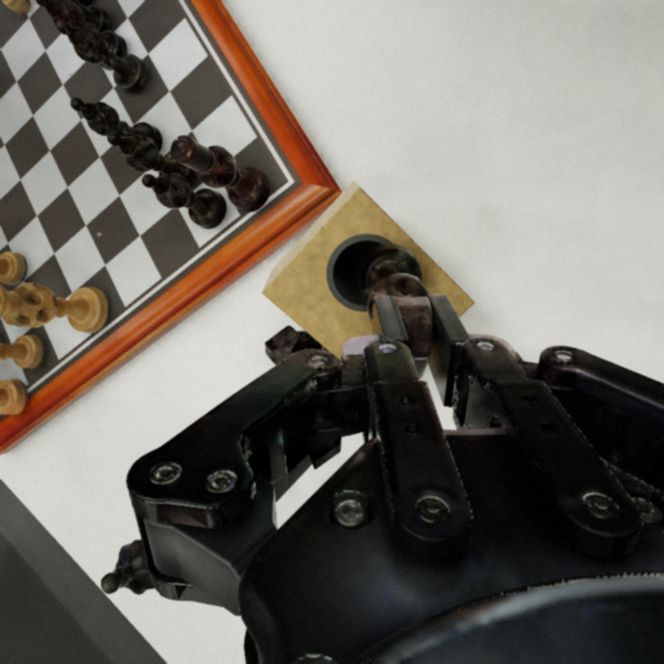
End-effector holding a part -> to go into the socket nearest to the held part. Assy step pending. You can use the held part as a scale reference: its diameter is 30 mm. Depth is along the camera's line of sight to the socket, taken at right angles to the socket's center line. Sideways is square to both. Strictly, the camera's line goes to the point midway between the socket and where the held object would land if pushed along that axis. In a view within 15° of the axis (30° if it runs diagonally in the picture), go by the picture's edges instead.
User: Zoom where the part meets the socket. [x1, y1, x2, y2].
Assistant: [310, 180, 530, 400]
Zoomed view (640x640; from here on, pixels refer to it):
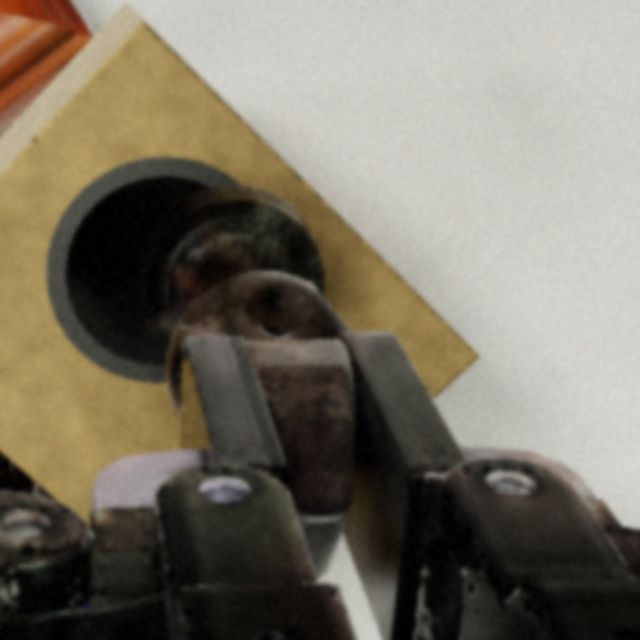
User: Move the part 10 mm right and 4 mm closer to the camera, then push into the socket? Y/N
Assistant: No. That move goes the wrong way. Move the part 10 mm left and 4 mm closer to the camera. Then slide it straight in.
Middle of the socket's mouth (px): [162, 273]
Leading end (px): [227, 275]
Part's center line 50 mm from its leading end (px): [276, 369]
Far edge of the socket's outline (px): [198, 357]
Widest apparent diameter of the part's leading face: 187 px
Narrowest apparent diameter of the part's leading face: 176 px
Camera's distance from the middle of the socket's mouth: 23.3 cm
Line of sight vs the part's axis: 16°
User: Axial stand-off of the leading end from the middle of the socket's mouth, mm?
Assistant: Unclear when looking along the axis: roughly 0 to 19 mm. A side view would settle it.
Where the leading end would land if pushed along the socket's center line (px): [227, 274]
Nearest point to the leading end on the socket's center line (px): [162, 274]
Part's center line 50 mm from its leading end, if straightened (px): [273, 368]
